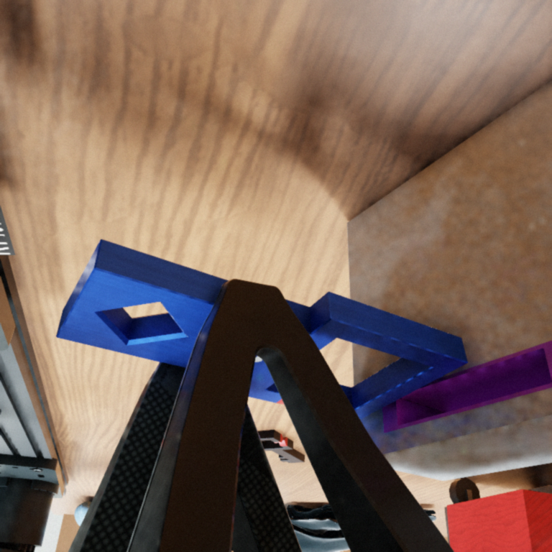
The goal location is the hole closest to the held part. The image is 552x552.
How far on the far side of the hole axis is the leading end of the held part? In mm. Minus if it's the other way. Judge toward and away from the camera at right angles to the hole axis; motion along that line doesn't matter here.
+17.1
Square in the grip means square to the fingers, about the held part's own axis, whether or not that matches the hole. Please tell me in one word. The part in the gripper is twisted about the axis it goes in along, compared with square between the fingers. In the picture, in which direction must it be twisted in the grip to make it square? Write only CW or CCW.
CW
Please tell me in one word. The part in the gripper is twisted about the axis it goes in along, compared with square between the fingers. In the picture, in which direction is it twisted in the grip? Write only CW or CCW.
CCW
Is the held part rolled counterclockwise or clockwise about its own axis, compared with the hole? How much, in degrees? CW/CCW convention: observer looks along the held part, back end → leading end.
counterclockwise, 6°
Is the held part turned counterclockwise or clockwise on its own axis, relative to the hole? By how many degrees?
counterclockwise, 6°
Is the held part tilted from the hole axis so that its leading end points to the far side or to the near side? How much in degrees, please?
near side, 4°
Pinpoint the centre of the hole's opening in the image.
[463, 390]
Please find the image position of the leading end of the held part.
[405, 382]
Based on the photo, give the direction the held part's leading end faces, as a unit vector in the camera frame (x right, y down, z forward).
[0.85, 0.30, 0.43]
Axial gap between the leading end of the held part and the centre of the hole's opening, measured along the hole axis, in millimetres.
1.7 mm
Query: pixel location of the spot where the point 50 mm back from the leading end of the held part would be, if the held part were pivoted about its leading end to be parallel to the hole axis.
[247, 329]
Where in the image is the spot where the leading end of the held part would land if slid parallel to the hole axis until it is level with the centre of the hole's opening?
[409, 384]
